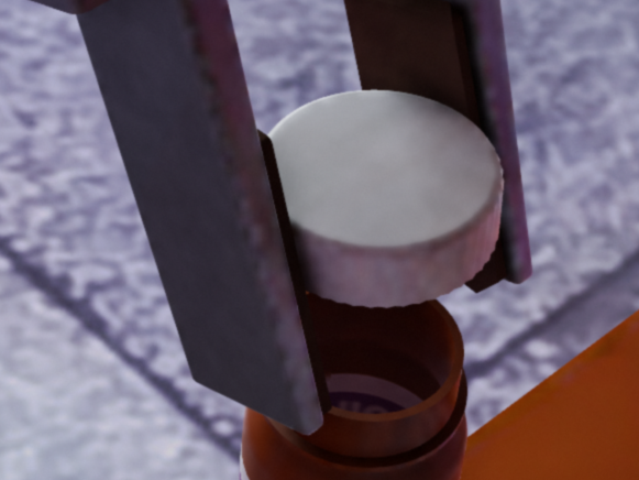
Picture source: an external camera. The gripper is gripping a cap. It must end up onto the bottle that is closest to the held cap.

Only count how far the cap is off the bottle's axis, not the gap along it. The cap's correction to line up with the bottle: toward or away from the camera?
Away

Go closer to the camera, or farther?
Farther.

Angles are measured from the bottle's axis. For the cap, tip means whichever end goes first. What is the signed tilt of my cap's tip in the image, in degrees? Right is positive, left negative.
4°

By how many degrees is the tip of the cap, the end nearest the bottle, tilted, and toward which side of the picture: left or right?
4° to the right

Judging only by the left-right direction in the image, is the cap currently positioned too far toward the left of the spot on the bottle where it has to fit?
Yes

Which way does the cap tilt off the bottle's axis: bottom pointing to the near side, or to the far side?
near side

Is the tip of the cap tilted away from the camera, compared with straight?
No

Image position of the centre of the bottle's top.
(367, 344)

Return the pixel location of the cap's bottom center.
(376, 220)

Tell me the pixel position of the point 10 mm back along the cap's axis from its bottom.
(378, 170)

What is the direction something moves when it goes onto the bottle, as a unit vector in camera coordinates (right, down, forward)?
[-0.09, 0.70, 0.71]

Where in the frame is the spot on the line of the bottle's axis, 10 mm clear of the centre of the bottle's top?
(373, 302)

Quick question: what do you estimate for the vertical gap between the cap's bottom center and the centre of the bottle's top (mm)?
29 mm

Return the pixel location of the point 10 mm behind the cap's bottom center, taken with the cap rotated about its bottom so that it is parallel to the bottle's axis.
(382, 173)

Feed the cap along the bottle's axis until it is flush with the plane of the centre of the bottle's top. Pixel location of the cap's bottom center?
(358, 348)
